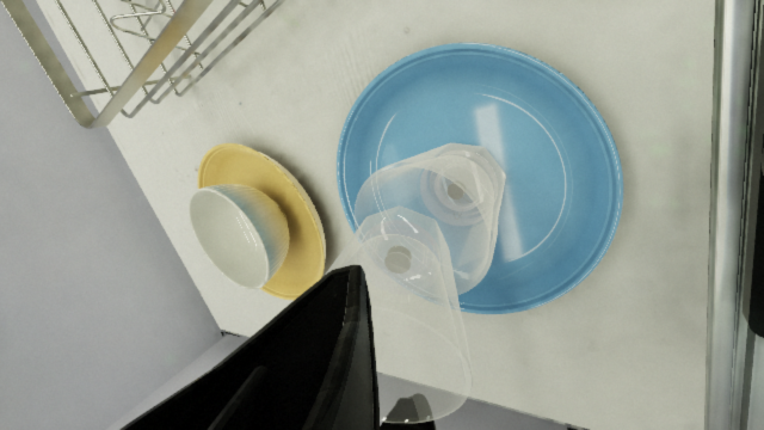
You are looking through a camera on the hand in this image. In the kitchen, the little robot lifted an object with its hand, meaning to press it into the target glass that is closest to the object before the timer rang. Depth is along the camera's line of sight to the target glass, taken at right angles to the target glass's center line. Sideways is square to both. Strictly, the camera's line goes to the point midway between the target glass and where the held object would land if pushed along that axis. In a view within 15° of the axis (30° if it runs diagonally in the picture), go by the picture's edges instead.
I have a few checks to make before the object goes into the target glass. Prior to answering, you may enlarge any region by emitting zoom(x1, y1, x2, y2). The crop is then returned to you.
zoom(260, 70, 580, 390)
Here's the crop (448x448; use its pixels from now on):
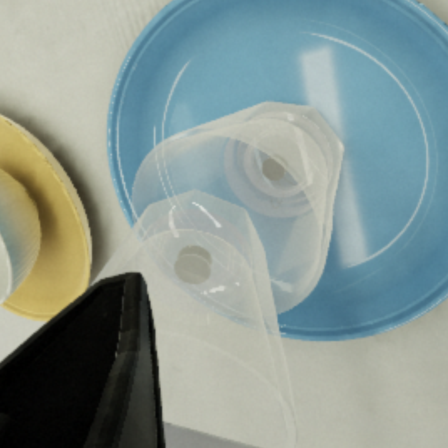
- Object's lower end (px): (198, 244)
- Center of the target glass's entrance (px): (217, 231)
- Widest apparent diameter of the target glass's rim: 202 px
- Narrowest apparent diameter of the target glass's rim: 158 px
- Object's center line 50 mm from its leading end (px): (172, 356)
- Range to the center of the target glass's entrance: 17.4 cm
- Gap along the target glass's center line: 15.3 mm
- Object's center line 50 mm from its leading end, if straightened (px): (116, 333)
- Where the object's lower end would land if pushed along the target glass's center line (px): (215, 225)
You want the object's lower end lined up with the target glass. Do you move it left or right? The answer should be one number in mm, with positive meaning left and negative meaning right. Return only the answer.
-2.1
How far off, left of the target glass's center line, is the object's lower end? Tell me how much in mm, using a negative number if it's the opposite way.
2.1
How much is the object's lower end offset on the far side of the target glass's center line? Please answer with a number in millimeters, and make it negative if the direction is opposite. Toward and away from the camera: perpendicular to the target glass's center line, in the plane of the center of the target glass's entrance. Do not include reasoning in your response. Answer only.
-1.5
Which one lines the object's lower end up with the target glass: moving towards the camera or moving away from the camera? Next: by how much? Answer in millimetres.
Away, 1.5 mm
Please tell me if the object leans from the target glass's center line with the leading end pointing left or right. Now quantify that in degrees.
Left, 18°
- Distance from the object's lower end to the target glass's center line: 2.6 mm
